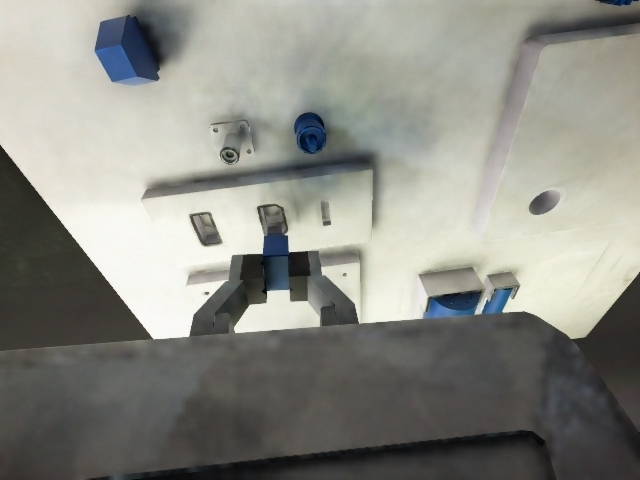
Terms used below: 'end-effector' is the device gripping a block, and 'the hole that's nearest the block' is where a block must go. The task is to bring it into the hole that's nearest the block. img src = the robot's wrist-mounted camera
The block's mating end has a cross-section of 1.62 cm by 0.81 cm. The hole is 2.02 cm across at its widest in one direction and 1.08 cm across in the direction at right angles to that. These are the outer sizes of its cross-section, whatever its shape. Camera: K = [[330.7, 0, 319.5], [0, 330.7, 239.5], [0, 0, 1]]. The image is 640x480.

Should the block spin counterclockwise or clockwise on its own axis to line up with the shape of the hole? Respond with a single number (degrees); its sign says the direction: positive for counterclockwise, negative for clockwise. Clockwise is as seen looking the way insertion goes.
7
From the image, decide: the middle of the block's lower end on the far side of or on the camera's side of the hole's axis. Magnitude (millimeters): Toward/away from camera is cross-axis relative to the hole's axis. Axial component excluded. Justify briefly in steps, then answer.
Leading end at (277,246), hole at (273,221)
Gap along the axis ≈ 14.1 mm
Pushed straight in, it lands at (277,229)
Its miss has a component of 7.4 px away from the camera
Scale that way ≈ 1.41 px/mm
Offset = 7.4 / 1.41 = 5.2 mm
Final answer: far side, 5.2 mm
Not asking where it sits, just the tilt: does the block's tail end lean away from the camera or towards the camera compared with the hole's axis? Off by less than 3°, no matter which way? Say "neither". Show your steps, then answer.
If it were straight, the block would be seen about 43° from end-on
It's seen about 34° from end-on
Its tail end leans 43 - 34 = 9° towards the camera, so its leading end points away from the camera
Final answer: towards
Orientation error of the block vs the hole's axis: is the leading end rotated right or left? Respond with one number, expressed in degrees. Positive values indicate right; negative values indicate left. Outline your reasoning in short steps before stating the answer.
Leading end at (277,246)
20 mm back along its center line: (277,269)
If it were straight, that would be at (277,274)
The difference has a component of 0.3 px left
At about 2.11 px/mm, that's 0.3 / 2.11 = 0.1 mm
Its tail end leans asin(0.1 / 20) = 0° that way
Final answer: 0
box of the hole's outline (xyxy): [260, 206, 285, 236]
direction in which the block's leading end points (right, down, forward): [-0.11, -0.54, 0.83]
